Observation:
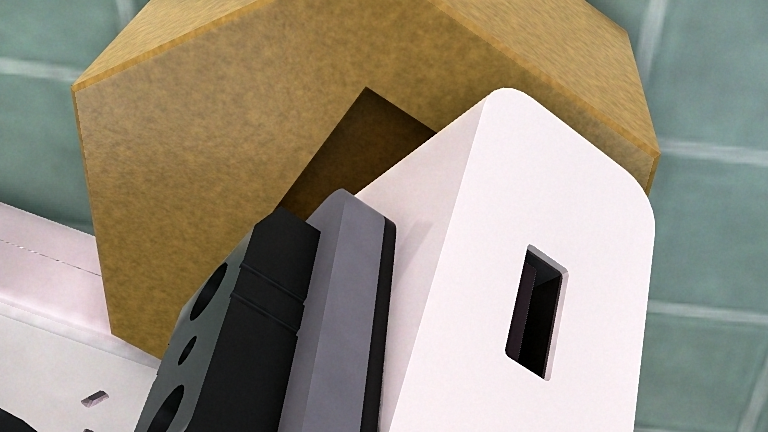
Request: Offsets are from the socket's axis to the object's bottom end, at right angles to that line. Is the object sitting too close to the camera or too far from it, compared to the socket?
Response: Too close
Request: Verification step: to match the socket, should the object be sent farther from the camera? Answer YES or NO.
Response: YES
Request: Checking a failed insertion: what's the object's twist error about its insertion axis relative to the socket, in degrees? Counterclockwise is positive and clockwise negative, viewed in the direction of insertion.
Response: -5°
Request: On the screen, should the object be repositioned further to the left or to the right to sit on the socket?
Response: It should be repositioned further to the left.
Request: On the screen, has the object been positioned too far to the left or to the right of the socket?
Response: It has been positioned too far to the right.
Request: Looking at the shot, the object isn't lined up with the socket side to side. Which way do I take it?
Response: Left
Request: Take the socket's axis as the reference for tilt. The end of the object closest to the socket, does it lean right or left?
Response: It leans right.
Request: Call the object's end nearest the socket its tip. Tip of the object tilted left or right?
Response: Right
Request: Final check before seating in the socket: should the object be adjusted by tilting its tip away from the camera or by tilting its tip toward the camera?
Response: It should be adjusted by tilting its tip 18° away from the camera.
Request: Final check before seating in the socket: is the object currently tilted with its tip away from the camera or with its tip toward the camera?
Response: It is tilted with its tip 18° toward the camera.
